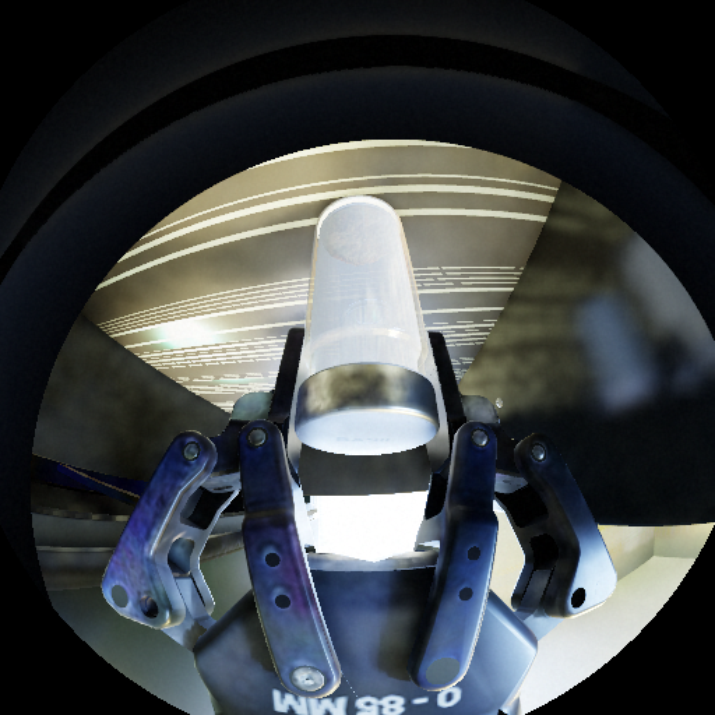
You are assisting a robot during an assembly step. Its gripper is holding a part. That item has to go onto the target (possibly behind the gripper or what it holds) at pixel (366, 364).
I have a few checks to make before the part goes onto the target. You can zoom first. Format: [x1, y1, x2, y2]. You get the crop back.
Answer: [270, 250, 500, 480]
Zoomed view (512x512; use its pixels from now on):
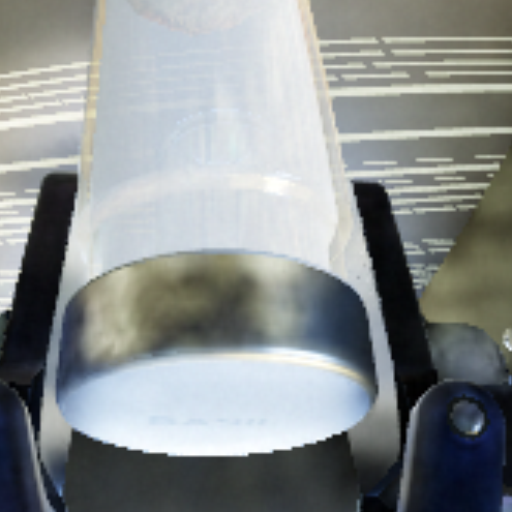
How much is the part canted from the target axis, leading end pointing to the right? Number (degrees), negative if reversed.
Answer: 1.1
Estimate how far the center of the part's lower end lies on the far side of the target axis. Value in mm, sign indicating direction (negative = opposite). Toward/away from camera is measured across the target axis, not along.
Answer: 0.0
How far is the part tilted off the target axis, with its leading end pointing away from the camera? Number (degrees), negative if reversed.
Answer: 7.7
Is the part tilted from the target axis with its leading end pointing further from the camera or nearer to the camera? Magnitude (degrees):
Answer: Further, 7.7°
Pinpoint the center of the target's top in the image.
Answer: [214, 254]
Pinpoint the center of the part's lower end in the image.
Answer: [215, 330]
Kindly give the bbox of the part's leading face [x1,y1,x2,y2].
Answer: [62, 246, 366, 383]
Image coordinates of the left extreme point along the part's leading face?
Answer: [66, 333]
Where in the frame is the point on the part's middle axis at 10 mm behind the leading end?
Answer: [216, 394]
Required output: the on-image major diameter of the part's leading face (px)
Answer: 304 px
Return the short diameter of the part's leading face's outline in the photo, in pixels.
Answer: 136 px
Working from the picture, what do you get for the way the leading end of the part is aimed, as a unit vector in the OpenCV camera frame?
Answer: [-0.01, -0.83, 0.56]
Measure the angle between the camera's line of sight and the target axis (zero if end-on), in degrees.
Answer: 65.0°
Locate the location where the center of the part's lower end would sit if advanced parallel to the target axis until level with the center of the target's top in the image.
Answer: [211, 254]
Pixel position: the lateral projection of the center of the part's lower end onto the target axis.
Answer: [218, 330]
